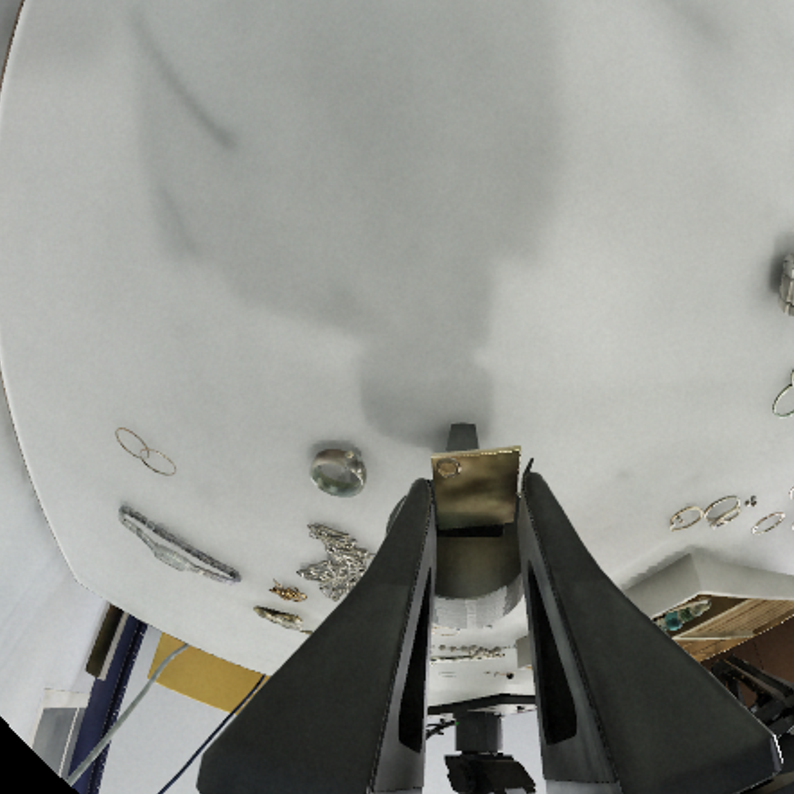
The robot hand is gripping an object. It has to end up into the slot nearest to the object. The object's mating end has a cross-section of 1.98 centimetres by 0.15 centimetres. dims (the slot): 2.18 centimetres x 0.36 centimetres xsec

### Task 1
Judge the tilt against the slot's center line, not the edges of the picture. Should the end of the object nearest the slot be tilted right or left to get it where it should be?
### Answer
left

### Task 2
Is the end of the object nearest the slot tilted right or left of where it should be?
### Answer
right

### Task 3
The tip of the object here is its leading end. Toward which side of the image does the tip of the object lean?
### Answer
Right

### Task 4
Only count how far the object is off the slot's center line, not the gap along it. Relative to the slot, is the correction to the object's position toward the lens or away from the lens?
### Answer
Toward the lens

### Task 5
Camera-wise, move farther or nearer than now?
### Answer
Nearer

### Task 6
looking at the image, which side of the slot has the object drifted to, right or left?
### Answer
right

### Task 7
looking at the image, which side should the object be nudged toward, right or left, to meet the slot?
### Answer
left

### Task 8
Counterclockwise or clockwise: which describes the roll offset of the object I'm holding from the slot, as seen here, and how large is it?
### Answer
Counterclockwise, 6°.

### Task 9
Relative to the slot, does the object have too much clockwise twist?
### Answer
No.

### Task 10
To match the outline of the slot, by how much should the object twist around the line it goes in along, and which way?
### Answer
Clockwise, 6°.

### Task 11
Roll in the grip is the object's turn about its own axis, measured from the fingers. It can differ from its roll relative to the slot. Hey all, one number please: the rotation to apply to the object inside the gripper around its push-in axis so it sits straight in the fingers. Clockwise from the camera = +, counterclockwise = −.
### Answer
6°

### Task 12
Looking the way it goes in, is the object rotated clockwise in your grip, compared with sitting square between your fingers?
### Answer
No

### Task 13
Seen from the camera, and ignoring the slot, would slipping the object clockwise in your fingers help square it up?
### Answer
Yes
